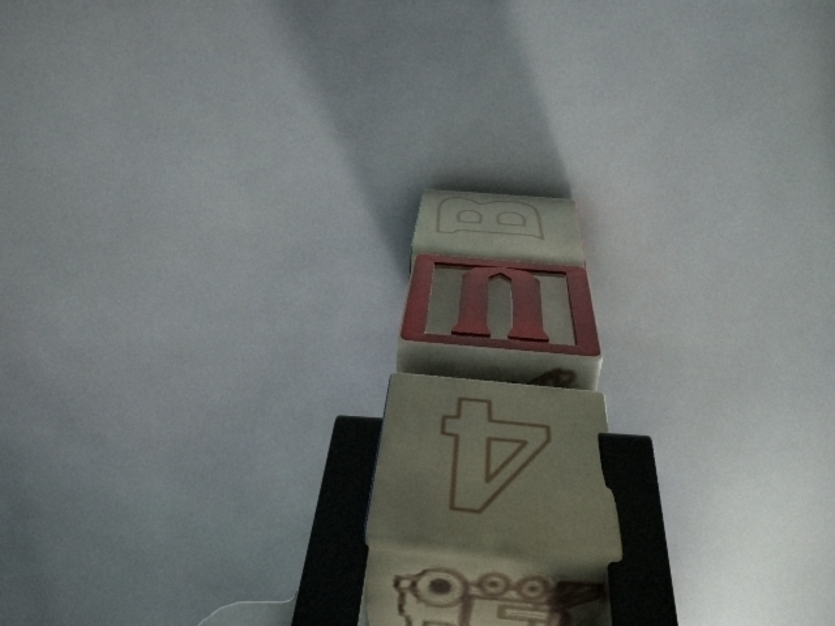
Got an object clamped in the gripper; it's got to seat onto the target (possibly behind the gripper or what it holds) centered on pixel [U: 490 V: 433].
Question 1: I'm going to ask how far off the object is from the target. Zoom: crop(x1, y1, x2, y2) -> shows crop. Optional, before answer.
crop(270, 186, 710, 626)
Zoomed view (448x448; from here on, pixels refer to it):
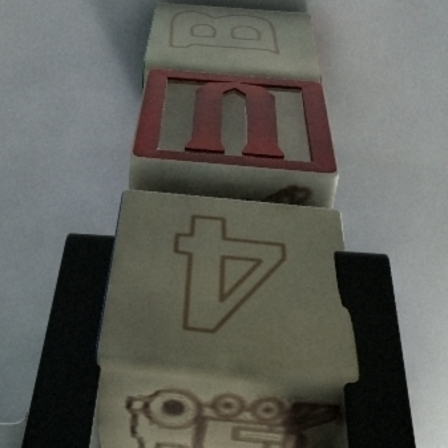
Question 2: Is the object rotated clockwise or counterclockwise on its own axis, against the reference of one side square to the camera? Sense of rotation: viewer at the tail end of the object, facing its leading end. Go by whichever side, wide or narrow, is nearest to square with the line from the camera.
Clockwise
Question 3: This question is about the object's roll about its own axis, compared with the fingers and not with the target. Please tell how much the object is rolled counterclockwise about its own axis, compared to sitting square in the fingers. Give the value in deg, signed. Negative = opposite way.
-2
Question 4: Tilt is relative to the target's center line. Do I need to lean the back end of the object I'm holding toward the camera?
Yes.
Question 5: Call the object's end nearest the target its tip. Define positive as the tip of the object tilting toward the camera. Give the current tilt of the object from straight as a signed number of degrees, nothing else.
9
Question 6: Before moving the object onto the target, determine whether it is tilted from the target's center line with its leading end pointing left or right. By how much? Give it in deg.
0 degrees
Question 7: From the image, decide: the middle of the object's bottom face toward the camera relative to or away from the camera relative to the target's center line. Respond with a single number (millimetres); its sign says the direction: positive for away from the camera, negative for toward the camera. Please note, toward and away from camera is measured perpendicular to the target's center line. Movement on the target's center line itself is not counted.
-0.1
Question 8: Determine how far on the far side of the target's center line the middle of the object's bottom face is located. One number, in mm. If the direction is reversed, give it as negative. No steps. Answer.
-0.1
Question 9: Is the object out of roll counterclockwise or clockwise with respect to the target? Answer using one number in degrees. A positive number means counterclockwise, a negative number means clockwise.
-1
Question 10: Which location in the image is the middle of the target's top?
x=224, y=252
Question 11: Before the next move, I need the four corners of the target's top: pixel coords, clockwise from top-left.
x=128, y=156, x=341, y=175, x=310, y=338, x=121, y=319
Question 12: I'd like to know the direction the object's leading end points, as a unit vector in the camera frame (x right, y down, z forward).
[0.09, -0.63, 0.77]
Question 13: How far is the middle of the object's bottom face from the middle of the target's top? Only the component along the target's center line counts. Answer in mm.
2.8 mm
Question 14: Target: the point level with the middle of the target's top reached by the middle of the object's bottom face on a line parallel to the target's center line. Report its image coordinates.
x=221, y=251
